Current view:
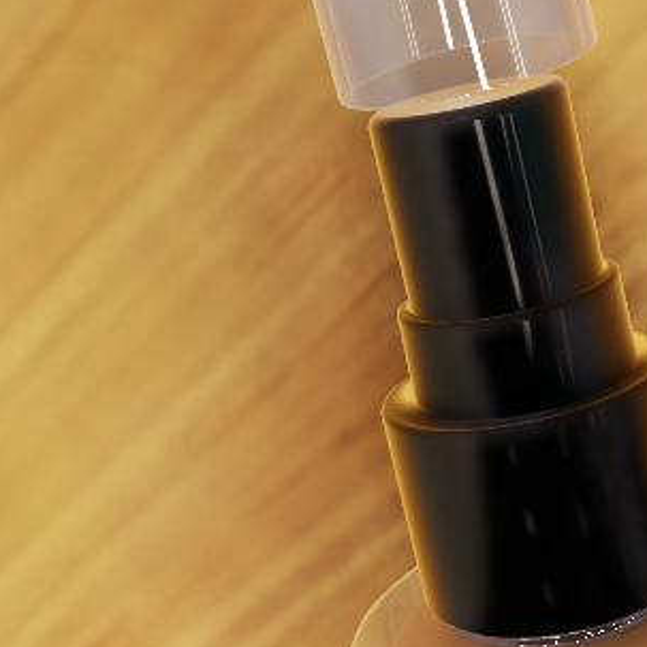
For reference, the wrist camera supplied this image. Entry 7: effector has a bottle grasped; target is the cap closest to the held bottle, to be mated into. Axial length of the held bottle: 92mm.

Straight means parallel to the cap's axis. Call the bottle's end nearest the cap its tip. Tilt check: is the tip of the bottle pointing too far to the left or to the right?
right
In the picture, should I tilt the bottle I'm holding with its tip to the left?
Yes
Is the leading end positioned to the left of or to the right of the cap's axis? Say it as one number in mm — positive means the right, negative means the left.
-0.7
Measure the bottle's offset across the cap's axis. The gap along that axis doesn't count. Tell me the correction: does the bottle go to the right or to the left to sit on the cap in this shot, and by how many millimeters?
To the right, 0.7 millimeters
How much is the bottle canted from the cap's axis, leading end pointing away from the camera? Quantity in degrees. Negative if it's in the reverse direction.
5
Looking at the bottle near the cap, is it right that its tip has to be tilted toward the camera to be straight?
Yes
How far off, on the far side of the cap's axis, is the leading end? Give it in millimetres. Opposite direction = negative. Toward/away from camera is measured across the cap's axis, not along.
-1.9
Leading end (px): (465, 94)
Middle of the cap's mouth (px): (468, 68)
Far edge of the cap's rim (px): (462, 47)
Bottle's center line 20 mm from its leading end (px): (521, 353)
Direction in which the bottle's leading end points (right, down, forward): [-0.20, -0.96, -0.22]
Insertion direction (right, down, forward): [-0.22, -0.93, -0.30]
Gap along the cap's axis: 1.4 mm
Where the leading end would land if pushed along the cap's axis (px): (460, 75)
